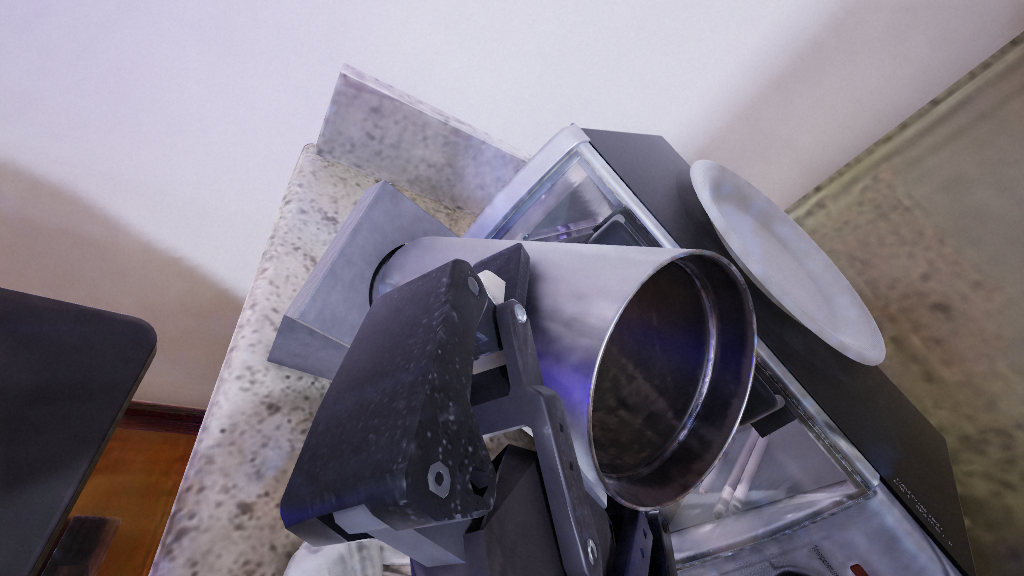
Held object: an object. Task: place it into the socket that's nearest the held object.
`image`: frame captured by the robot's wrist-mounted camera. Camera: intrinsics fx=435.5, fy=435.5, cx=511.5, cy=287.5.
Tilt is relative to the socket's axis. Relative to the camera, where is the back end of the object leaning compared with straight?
Toward the camera
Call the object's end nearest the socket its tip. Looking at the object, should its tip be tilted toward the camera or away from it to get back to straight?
toward
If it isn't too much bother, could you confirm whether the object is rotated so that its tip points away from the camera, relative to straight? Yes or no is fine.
Yes
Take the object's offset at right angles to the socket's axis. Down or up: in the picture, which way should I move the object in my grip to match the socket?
down
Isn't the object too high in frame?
Yes
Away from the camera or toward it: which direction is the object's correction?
Toward the camera.
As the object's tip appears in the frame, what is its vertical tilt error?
Tip tilted up
